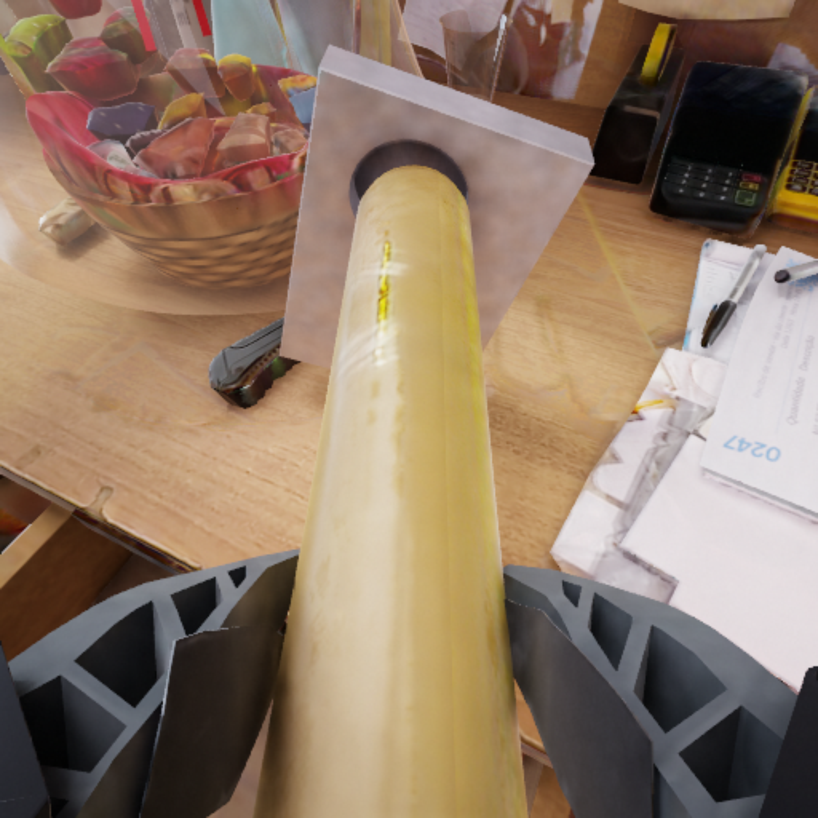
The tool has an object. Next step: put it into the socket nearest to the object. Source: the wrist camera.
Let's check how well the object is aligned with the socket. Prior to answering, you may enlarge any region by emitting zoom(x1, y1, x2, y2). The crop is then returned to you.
zoom(100, 110, 610, 620)
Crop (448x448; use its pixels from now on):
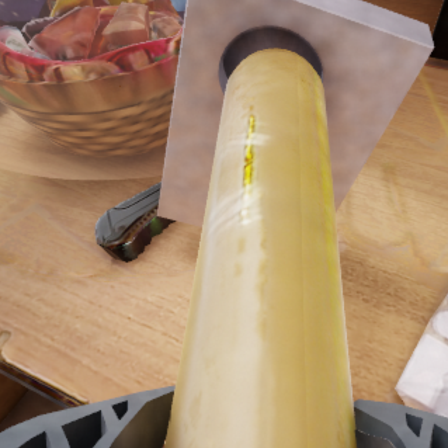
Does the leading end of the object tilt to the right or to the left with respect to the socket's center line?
left
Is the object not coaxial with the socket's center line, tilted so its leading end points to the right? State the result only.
no
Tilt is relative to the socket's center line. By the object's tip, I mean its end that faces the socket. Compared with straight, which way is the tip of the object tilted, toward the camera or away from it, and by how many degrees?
Away from the camera, 2°
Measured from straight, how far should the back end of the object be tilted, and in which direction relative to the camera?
2°, away from the camera
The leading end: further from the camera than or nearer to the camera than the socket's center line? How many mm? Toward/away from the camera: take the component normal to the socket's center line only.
further, 2.8 mm
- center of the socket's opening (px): (270, 79)
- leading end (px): (274, 94)
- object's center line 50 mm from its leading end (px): (272, 165)
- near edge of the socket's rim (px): (277, 26)
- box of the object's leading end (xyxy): [229, 48, 320, 132]
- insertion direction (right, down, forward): [0.08, -0.79, 0.61]
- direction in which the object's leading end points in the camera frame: [0.03, -0.77, 0.64]
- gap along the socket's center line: 6.5 mm
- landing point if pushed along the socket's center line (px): (276, 85)
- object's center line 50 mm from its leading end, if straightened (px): (264, 168)
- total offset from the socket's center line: 4.0 mm
